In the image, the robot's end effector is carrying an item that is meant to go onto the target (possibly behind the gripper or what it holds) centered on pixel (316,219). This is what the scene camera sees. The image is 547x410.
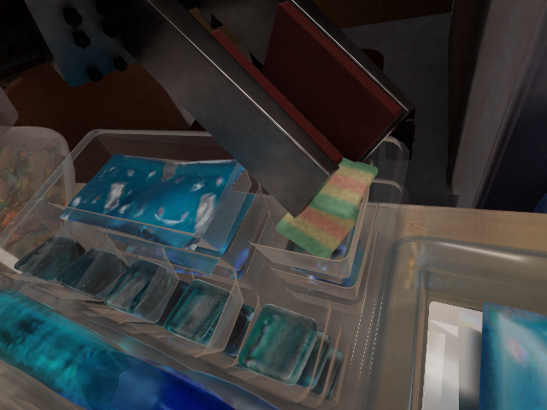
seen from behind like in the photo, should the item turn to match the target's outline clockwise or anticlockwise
clockwise
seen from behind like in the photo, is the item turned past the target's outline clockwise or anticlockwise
anticlockwise
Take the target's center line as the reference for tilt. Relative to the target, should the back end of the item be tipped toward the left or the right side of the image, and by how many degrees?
Toward the left side, 10.1 degrees
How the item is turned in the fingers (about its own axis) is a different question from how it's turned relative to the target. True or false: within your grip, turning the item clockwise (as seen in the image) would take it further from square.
False
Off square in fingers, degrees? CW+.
-13.4°
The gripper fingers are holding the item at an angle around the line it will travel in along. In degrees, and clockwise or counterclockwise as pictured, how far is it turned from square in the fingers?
13.4 degrees, counterclockwise
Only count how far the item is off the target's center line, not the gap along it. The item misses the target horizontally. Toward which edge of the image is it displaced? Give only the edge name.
right
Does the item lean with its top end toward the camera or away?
away
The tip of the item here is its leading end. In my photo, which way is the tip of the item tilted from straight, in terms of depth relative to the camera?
Toward the camera
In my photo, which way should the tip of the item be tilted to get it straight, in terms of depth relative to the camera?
Away from the camera
